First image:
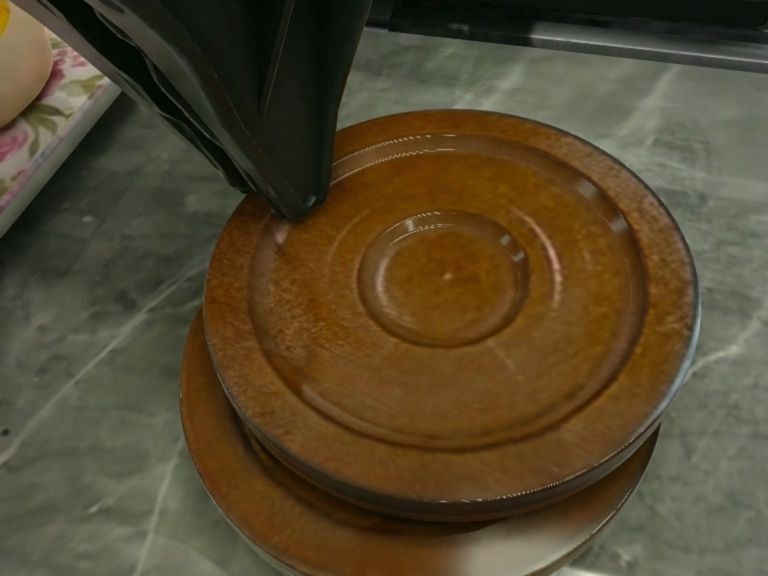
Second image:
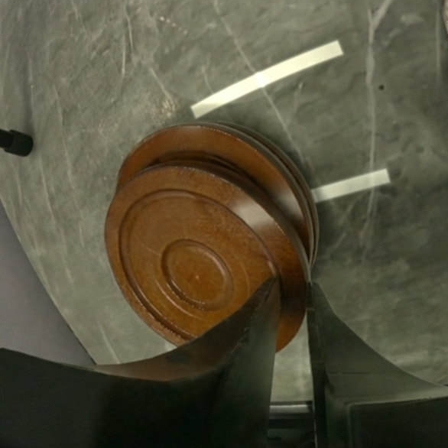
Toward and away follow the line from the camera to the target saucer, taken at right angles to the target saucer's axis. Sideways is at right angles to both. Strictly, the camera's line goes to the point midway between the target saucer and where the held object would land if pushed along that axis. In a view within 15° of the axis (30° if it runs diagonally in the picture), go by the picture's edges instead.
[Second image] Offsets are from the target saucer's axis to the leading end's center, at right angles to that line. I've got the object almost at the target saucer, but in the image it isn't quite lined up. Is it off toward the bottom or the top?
bottom

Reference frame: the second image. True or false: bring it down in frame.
False
